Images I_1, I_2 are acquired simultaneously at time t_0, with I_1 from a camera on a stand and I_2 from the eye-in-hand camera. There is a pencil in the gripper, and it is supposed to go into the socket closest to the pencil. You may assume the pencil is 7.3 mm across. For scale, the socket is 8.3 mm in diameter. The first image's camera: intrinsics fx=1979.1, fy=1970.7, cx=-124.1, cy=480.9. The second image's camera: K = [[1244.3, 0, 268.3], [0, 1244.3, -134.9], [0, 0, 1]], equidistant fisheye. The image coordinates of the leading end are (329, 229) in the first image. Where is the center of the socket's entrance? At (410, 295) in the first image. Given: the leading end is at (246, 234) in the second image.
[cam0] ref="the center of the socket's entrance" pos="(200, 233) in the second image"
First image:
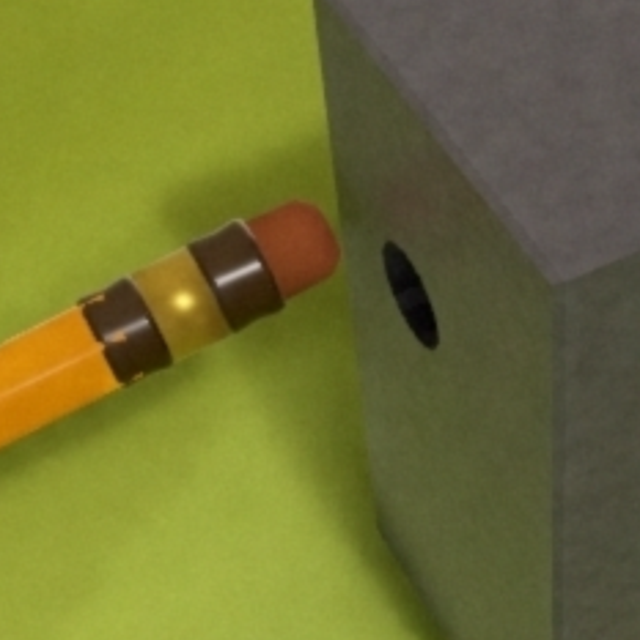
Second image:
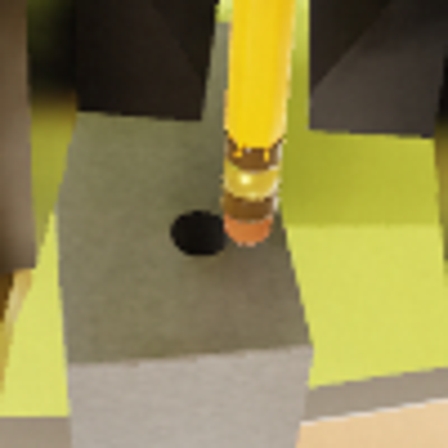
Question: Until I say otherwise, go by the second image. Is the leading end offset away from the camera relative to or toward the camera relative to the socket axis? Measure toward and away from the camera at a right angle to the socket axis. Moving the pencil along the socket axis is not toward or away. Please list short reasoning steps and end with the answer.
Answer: The second image: leading end at (246, 234), socket at (200, 233)
The first image: leading end at (329, 229), socket at (410, 295)
Let g be the gap along the axis, d the offset away from the second image's camera, and s the offset to the right in the second image
s ≈ 6.3 mm
In the second image it looks 0.2 mm out along the axis: 0.64 g + 0.77 d - 0.02 s = 0.2
In the first image it looks 3.2 mm out along the axis: 0.97 g + 0.23 d + 0.12 s = 3.2
Solving: g = 3.0 mm, d = -2.1 mm
Answer: Toward

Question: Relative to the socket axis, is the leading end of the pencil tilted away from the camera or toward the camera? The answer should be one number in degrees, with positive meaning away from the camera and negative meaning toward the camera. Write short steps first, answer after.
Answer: Leading end at (246, 234)
30 mm back along its center line: (260, 52)
If it were straight, that would be at (262, 71)
The difference has a component of 19.9 px away from the camera
At about 5.61 px/mm, that's 19.9 / 5.61 = 3.5 mm
Its tail end leans asin(3.5 / 30) = 7° that way, so its leading end points toward the camera
Answer: -7

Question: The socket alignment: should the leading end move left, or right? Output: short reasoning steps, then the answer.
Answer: Leading end at (246, 234), socket at (200, 233)
Gap along the axis ≈ 3.0 mm
Pushed straight in, it lands at (245, 248)
Its miss has a component of 46.1 px right
Scale that way ≈ 7.36 px/mm
Offset = 46.1 / 7.36 = 6.3 mm
Answer: Left

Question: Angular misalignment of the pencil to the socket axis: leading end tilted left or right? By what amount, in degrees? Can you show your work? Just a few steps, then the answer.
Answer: Leading end at (246, 234)
30 mm back along its center line: (260, 52)
If it were straight, that would be at (262, 71)
The difference has a component of 2.4 px left
At about 8.42 px/mm, that's 2.4 / 8.42 = 0.3 mm
Its tail end leans asin(0.3 / 30) = 1° that way, so its leading end points right
Answer: Right, 1°
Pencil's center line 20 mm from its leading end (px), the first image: (73, 358)
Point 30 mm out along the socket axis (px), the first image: (13, 465)
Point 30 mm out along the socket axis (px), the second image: (209, 74)
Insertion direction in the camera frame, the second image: [-0.07, 0.84, 0.54]
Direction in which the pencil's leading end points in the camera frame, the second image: [-0.06, 0.90, 0.44]
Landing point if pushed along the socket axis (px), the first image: (369, 212)

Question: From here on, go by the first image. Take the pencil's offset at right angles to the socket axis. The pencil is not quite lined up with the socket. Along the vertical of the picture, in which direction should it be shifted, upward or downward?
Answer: Downward

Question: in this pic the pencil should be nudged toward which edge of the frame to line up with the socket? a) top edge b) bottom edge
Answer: b

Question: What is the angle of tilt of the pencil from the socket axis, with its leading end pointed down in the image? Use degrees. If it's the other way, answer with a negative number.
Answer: -4

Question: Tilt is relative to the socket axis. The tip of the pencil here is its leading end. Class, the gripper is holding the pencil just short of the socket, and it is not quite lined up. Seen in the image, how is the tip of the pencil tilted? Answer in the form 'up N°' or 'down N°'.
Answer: up 4°
